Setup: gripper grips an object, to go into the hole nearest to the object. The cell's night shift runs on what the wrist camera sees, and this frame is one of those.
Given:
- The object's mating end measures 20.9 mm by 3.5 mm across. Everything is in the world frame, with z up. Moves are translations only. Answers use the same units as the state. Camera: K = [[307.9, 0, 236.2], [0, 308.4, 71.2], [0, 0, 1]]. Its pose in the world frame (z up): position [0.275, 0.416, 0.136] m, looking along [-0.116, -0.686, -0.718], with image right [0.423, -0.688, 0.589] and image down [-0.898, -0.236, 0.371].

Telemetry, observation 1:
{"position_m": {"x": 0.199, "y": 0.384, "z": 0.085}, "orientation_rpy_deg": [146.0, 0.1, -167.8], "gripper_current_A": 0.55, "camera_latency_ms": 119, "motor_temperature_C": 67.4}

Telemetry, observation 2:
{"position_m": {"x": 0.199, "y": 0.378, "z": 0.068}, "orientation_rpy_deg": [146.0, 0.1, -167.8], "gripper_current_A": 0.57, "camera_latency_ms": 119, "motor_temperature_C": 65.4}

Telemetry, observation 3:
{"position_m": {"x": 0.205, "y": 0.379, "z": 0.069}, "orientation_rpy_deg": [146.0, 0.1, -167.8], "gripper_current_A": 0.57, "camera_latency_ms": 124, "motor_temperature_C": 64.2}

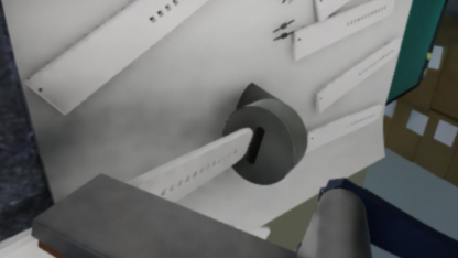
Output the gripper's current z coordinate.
0.069

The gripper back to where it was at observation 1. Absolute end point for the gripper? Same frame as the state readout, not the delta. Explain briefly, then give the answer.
Now at {"x": 0.205, "y": 0.379, "z": 0.069}
Move by {"x": -0.006, "y": 0.005, "z": 0.016}
x: 0.205 - 0.006 = 0.199
y: 0.379 + 0.005 = 0.384
z: 0.069 + 0.016 = 0.085
Final answer: {"x": 0.199, "y": 0.384, "z": 0.085}

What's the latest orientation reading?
[146.0, 0.1, -167.8]

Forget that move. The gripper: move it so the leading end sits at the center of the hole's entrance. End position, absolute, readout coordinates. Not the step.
{"x": 0.204, "y": 0.376, "z": 0.073}
